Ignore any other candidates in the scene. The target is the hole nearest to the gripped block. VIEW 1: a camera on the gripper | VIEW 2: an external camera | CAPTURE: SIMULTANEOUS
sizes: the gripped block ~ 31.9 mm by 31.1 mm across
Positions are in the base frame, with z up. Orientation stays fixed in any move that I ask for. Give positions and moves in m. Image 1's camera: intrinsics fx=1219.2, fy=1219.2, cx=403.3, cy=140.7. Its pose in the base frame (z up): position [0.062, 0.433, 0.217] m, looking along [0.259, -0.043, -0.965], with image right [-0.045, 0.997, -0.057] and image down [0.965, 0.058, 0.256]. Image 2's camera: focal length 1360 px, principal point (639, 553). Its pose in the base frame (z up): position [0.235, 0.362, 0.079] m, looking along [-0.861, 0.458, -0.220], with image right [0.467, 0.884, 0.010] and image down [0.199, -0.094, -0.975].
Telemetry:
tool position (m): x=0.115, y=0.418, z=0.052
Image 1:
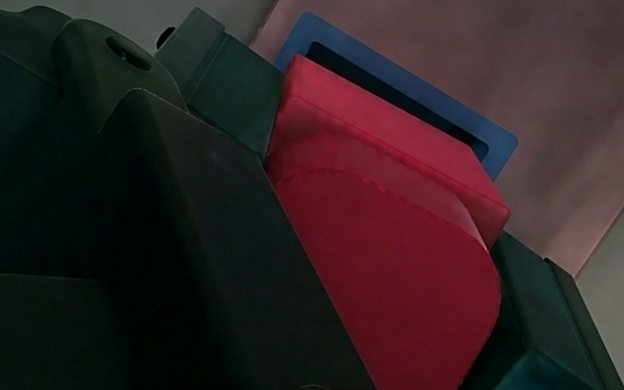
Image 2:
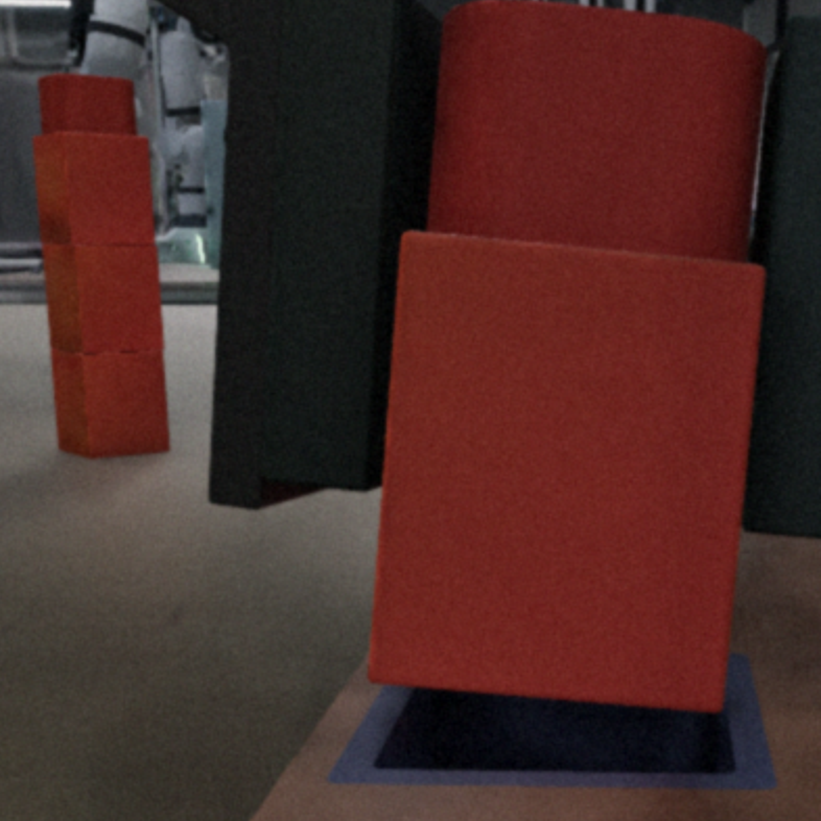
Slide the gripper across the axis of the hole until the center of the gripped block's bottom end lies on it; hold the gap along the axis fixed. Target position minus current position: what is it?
x=0.000, y=0.002, z=0.000
